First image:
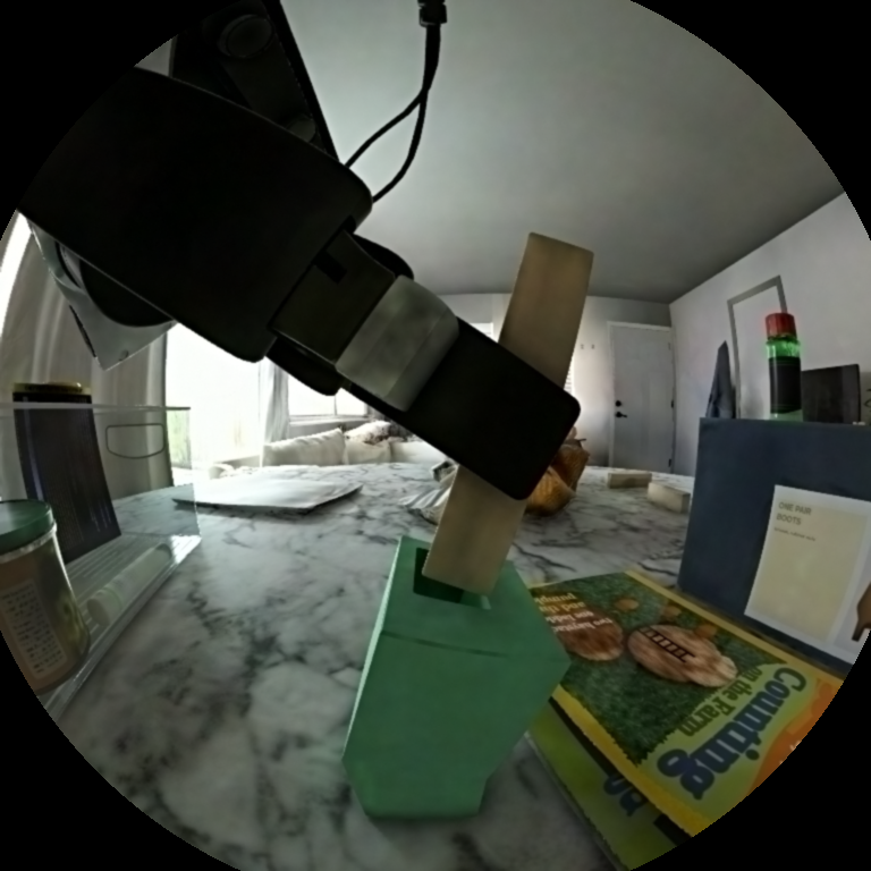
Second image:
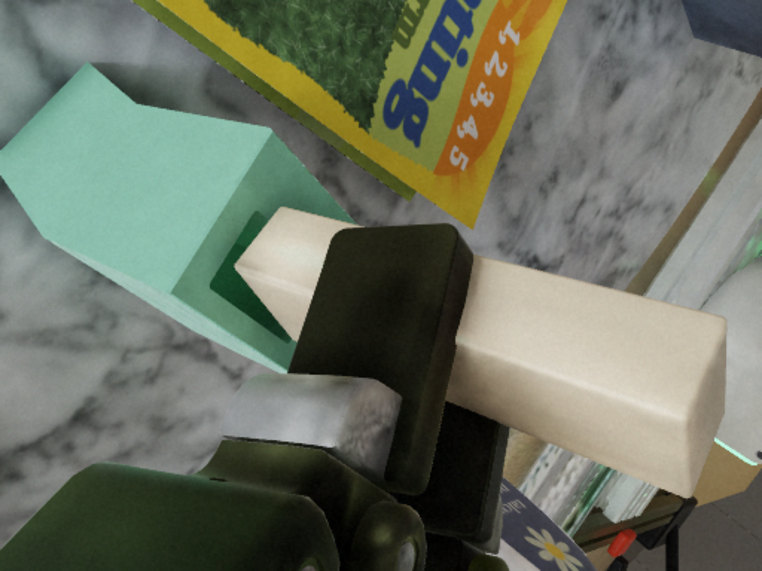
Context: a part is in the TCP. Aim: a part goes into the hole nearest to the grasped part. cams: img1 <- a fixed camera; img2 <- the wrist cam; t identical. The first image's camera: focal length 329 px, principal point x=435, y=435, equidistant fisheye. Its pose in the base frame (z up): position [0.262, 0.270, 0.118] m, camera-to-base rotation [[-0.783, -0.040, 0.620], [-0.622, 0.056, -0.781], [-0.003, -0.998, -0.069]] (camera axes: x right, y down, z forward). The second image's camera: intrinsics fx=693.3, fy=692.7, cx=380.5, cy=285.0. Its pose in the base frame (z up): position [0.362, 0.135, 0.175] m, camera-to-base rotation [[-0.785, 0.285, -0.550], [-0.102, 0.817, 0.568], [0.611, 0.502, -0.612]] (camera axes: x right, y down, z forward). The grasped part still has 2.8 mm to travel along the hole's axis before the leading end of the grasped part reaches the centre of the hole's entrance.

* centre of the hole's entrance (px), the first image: x=448, y=575
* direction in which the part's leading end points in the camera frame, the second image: [-0.78, -0.24, 0.58]
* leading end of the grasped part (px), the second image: x=286, y=275

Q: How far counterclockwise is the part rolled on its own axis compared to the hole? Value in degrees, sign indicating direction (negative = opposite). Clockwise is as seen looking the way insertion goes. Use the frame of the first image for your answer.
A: -10

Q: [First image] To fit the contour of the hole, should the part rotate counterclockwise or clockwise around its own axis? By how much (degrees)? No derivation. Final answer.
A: counterclockwise, 10°
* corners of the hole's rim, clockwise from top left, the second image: x=255, y=208, x=328, y=275, x=288, y=344, x=207, y=286
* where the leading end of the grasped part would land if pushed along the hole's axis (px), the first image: x=456, y=575

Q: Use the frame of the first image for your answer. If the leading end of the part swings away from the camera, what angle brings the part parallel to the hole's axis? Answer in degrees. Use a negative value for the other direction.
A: -1
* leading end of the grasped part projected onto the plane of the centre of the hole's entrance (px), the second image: x=276, y=271
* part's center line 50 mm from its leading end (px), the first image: x=527, y=362
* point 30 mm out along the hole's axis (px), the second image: x=392, y=325

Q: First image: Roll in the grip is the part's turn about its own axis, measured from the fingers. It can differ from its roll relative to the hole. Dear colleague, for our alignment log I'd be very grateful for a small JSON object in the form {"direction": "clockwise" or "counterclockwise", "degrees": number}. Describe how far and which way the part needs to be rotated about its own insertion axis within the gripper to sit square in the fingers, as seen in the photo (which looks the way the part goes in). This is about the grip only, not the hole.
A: {"direction": "counterclockwise", "degrees": 8}
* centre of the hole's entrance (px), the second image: x=273, y=280
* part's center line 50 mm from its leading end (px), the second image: x=520, y=352
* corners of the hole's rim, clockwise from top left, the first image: x=416, y=546, x=474, y=561, x=491, y=609, x=412, y=593
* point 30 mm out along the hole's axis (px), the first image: x=487, y=455

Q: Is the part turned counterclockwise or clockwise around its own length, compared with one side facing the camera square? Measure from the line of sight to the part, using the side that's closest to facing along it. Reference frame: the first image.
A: counterclockwise
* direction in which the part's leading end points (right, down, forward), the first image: [-0.31, 0.95, 0.04]
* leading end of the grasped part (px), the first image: x=459, y=565

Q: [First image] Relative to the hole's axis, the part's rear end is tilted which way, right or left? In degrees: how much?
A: right, 2°
